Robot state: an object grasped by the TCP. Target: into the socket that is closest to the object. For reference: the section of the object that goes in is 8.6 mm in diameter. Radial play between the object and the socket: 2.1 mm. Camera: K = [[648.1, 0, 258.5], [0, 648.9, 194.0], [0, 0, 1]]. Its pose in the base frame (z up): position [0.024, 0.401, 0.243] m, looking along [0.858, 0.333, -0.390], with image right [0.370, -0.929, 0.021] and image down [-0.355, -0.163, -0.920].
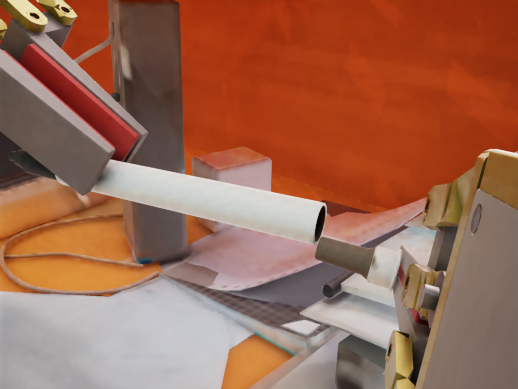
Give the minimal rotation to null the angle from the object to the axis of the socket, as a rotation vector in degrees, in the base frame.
[-8, 0, -6]
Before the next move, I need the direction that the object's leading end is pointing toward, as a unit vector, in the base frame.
[-0.11, 0.98, 0.17]
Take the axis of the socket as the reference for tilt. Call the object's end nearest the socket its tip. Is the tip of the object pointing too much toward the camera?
Yes
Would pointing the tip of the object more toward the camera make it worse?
Yes
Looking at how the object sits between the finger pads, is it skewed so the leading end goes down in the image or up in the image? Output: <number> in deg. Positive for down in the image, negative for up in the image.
-2
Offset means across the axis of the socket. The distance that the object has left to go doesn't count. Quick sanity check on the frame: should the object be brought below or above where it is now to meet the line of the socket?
Above
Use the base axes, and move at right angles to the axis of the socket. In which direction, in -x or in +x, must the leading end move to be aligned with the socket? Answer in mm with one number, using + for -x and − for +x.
-5.9
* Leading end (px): (317, 247)
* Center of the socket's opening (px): (320, 223)
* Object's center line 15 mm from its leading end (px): (360, 260)
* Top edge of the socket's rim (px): (324, 205)
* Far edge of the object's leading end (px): (318, 247)
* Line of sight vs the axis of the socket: 77 degrees
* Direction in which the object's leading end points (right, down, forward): [-0.95, -0.28, 0.17]
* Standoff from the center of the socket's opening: 1.3 mm
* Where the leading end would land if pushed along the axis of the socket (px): (313, 246)
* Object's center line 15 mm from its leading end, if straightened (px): (360, 257)
